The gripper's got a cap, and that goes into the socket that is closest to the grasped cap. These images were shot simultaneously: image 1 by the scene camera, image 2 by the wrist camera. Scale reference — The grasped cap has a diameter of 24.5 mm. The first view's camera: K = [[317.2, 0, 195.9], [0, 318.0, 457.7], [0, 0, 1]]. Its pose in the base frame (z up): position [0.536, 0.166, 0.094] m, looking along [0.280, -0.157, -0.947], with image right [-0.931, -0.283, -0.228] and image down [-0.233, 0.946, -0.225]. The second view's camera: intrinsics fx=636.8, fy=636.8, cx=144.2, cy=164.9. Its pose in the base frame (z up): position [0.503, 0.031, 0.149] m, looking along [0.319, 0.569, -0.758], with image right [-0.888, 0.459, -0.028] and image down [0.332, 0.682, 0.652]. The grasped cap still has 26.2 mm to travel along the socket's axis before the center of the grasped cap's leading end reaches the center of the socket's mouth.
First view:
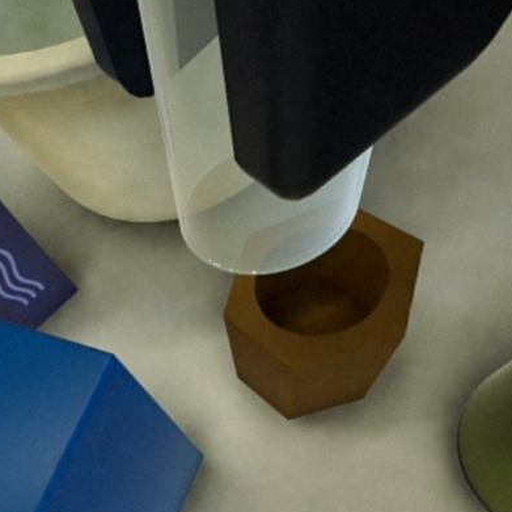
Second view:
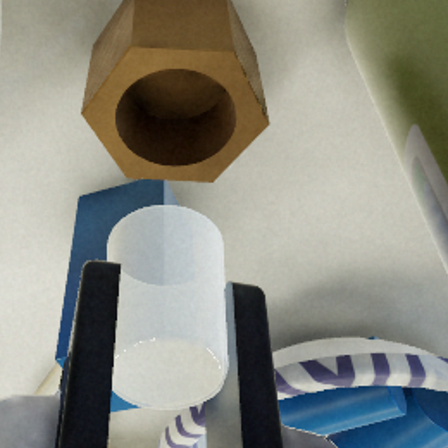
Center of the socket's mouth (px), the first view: (318, 278)
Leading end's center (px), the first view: (264, 204)
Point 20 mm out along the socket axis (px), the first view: (336, 182)
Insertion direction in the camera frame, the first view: [0.23, 0.23, 0.95]
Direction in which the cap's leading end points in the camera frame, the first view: [0.18, 0.27, 0.95]
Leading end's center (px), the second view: (165, 248)
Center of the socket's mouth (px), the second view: (175, 120)
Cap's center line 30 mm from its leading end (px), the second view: (166, 369)
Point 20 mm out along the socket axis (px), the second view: (176, 178)
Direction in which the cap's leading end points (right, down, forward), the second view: [0.02, -0.60, 0.80]
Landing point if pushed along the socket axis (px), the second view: (165, 167)
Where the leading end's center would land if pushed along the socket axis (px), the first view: (267, 321)
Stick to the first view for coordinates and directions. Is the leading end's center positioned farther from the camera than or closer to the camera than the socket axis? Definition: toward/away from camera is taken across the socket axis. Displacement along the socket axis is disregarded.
Closer
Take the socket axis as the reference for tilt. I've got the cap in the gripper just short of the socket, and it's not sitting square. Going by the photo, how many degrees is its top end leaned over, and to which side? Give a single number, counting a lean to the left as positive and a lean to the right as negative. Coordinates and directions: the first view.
-3°
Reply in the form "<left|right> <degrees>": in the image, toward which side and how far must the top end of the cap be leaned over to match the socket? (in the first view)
left 3
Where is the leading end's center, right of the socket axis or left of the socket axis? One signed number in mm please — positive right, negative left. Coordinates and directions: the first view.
-10.0
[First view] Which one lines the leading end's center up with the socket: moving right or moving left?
Right
